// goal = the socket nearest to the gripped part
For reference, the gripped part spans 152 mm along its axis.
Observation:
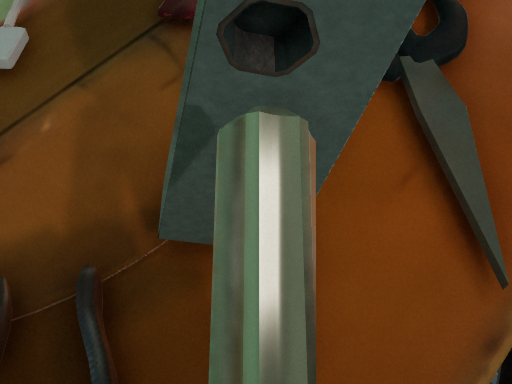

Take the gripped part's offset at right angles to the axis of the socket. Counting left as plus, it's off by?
0.6 mm
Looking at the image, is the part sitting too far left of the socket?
Yes
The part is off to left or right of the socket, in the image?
Left
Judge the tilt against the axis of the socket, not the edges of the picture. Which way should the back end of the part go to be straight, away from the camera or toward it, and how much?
Toward the camera, 10 degrees.
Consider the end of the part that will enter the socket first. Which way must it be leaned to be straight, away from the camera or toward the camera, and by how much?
Away from the camera, 10°
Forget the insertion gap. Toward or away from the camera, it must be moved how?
Away from the camera
